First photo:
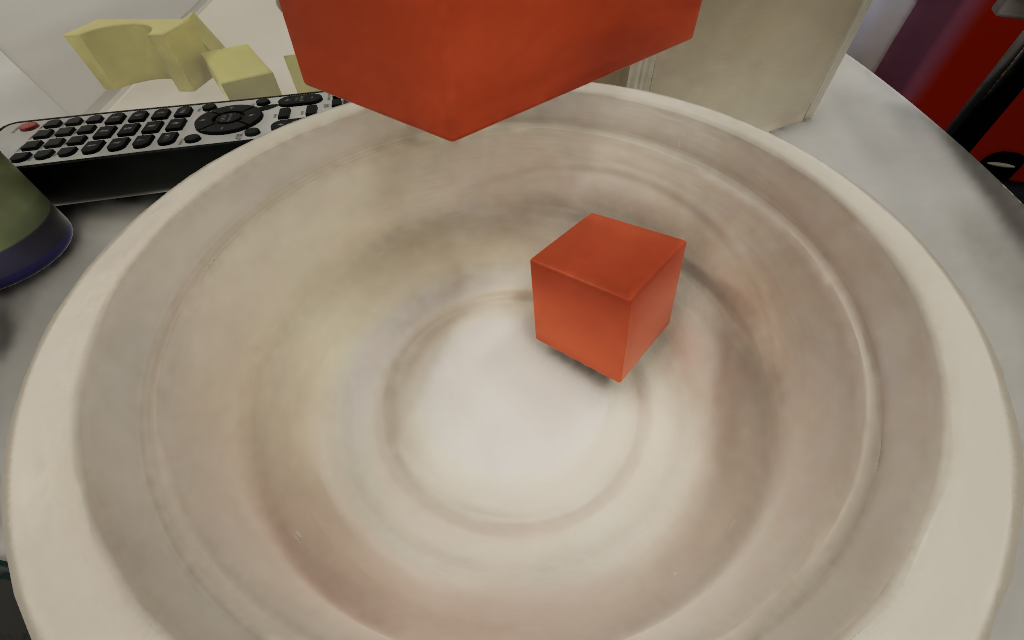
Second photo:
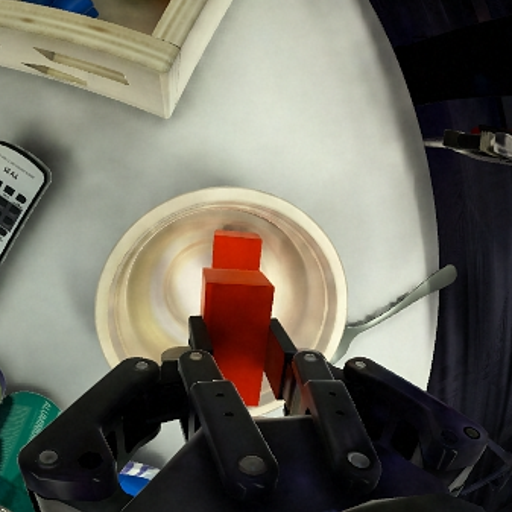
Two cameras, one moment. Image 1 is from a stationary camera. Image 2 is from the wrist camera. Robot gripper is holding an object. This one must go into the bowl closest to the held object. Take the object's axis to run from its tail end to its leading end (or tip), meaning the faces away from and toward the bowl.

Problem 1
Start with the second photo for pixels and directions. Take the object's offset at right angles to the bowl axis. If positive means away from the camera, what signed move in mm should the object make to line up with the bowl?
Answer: +10.4 mm
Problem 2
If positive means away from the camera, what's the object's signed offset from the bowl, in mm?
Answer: -10.4 mm
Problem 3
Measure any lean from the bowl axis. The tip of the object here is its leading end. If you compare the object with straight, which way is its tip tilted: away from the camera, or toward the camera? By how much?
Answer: Away from the camera, 5 degrees
